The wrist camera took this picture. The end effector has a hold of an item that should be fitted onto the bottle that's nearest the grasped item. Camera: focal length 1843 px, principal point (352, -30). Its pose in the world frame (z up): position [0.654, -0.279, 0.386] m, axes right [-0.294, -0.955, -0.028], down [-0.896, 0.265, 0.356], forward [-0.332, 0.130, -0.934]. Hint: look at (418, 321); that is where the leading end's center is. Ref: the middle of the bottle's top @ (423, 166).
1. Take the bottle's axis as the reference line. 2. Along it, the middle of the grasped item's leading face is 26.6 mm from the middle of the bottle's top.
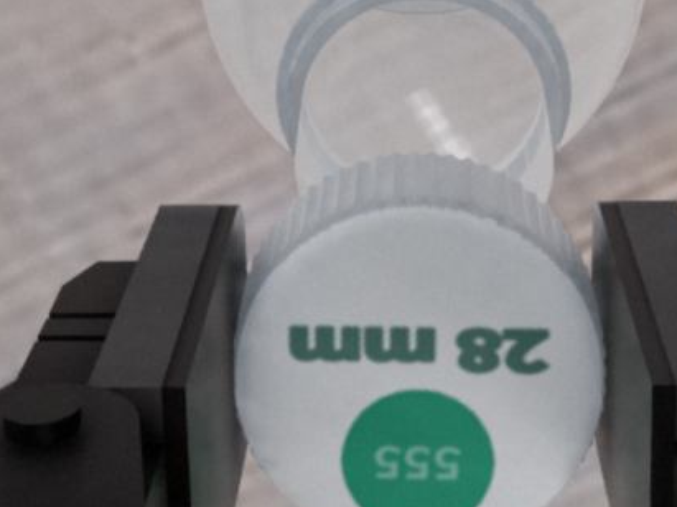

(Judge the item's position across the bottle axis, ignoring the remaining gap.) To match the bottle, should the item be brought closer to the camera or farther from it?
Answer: Closer
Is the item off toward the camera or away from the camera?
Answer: away from the camera
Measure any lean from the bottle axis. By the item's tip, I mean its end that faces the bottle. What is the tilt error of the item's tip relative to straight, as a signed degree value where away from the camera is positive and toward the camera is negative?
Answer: +11°
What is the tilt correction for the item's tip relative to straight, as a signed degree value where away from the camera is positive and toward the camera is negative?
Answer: -11°
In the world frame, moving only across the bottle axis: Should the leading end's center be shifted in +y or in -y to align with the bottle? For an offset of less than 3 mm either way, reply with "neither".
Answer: neither
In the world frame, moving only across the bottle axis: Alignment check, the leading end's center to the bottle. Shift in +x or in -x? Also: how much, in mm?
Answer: +x, 1 mm
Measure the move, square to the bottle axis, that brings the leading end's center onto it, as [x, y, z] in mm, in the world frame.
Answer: [1.4, -1.1, 0.0]
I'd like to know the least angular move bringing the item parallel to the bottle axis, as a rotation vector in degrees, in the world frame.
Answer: [-3, -11, 0]
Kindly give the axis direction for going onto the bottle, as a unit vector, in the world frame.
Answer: [0.00, 0.00, -1.00]
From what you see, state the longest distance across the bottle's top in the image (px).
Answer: 260 px
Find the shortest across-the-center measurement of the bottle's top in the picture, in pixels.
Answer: 232 px
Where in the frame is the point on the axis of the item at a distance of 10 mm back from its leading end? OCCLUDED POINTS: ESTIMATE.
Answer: (418, 364)
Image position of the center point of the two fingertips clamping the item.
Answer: (418, 340)
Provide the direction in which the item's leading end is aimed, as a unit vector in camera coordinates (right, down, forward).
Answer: [0.03, -0.16, 0.99]
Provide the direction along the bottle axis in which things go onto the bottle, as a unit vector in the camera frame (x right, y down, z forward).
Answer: [0.03, -0.36, 0.93]
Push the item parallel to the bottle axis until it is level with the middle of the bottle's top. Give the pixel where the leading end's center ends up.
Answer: (417, 180)
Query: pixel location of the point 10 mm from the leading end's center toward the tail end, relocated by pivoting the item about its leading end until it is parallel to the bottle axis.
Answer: (418, 386)
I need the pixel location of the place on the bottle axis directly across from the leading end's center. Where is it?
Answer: (426, 305)
